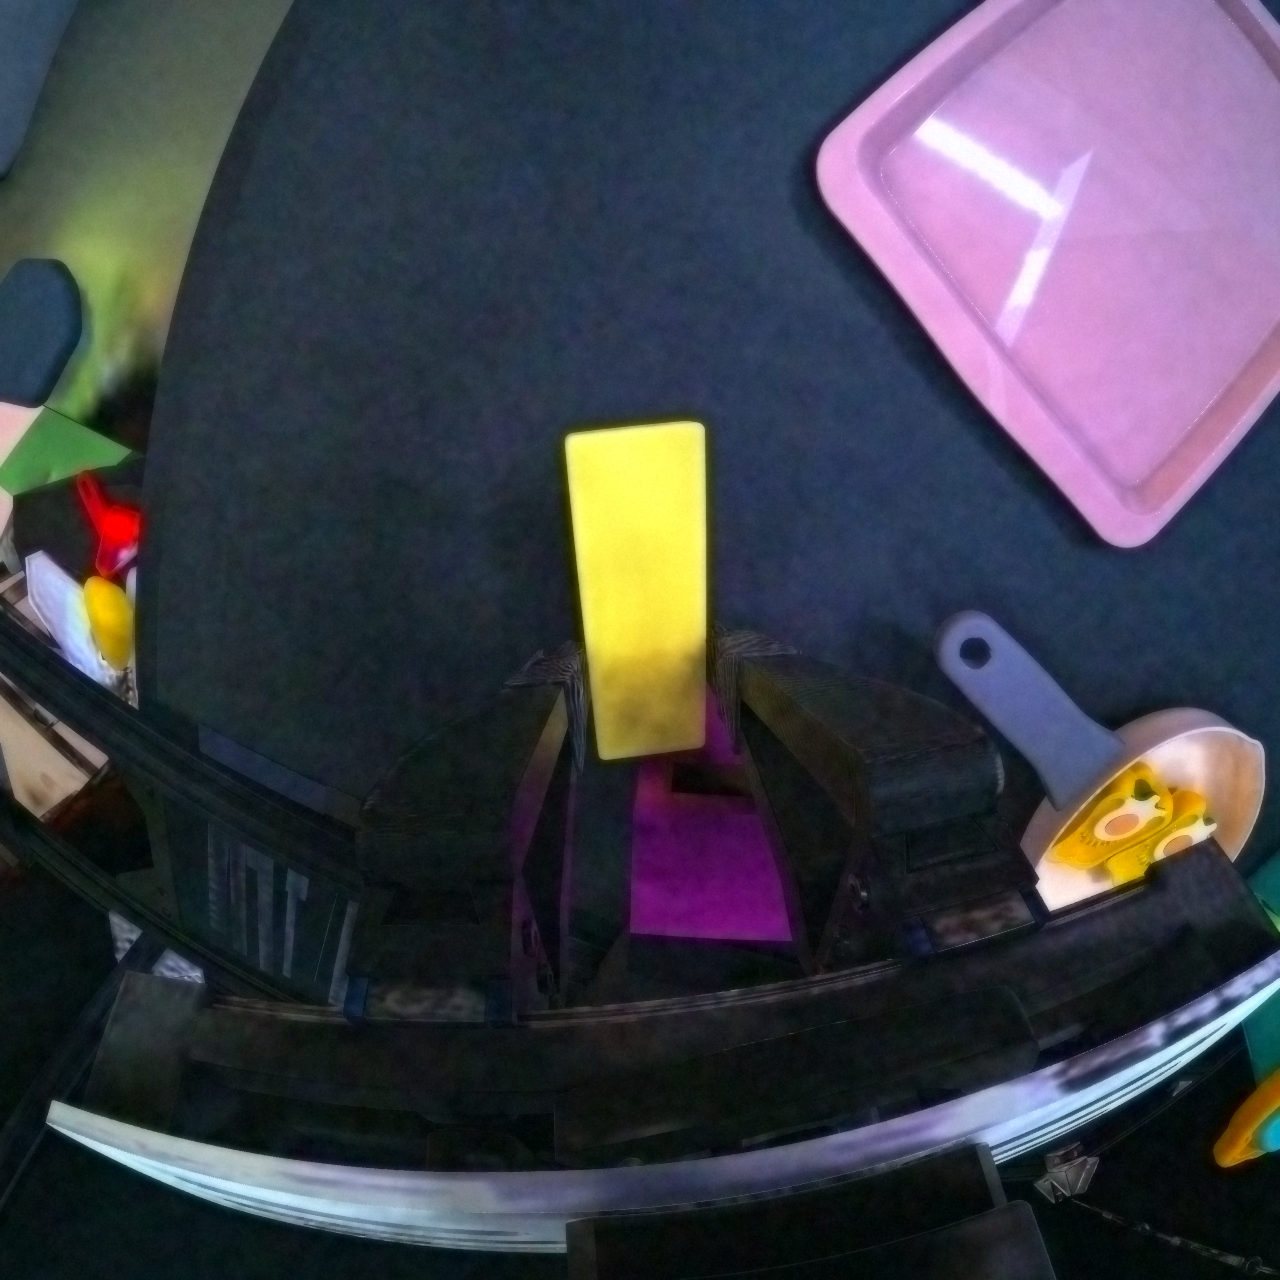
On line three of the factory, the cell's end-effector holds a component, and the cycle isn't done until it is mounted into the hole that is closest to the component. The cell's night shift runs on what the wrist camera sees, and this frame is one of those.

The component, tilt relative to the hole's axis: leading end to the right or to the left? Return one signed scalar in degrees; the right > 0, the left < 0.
+4

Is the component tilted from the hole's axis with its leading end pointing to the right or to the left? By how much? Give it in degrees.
4 degrees right

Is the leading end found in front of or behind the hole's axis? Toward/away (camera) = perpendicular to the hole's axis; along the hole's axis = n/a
Behind

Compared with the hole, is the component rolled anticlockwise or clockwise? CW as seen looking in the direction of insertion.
Anticlockwise

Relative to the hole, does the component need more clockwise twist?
Yes.

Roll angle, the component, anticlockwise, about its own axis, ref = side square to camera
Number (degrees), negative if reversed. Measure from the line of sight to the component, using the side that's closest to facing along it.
+6

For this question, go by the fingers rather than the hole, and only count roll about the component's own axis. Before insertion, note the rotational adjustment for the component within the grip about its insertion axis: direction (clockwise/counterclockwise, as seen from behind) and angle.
Clockwise, 3°

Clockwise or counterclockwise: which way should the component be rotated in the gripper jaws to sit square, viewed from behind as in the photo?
Clockwise

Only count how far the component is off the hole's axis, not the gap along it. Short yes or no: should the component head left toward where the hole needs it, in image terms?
No

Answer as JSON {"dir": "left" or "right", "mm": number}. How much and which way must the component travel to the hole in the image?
{"dir": "right", "mm": 20.1}

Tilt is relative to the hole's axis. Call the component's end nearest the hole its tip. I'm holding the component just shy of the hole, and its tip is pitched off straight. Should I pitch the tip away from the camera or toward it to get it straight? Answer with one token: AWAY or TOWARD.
TOWARD

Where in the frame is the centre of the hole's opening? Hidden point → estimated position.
(730, 780)

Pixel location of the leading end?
(649, 743)

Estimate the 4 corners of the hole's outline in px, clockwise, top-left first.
(673, 762), (785, 768), (790, 798), (670, 792)

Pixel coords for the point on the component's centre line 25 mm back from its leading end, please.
(644, 655)

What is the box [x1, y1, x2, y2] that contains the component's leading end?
[596, 725, 705, 762]

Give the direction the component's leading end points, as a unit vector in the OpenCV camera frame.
[0.06, 0.88, 0.48]

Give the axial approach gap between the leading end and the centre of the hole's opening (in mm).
4.1

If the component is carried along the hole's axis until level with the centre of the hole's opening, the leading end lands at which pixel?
(649, 757)

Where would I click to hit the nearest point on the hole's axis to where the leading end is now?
(732, 766)

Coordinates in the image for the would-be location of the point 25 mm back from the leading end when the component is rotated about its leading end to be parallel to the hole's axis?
(653, 651)
